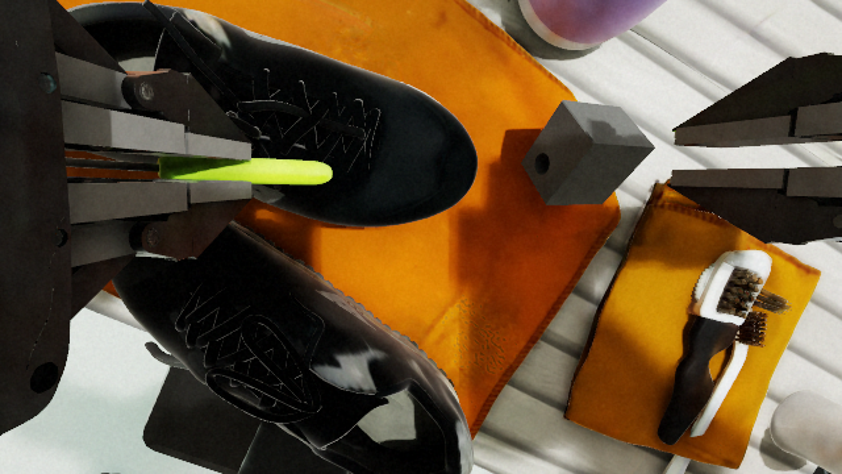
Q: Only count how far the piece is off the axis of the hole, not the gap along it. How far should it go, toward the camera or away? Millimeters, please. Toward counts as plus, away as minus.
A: -7.3 mm
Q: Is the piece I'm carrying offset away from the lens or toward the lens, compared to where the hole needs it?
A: It's offset toward the lens.
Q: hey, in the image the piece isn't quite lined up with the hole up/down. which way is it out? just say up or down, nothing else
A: down
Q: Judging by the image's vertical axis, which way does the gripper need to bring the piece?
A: Up
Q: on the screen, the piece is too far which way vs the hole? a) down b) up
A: a
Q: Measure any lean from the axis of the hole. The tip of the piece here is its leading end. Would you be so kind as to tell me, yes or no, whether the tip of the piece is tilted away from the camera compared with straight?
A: Yes
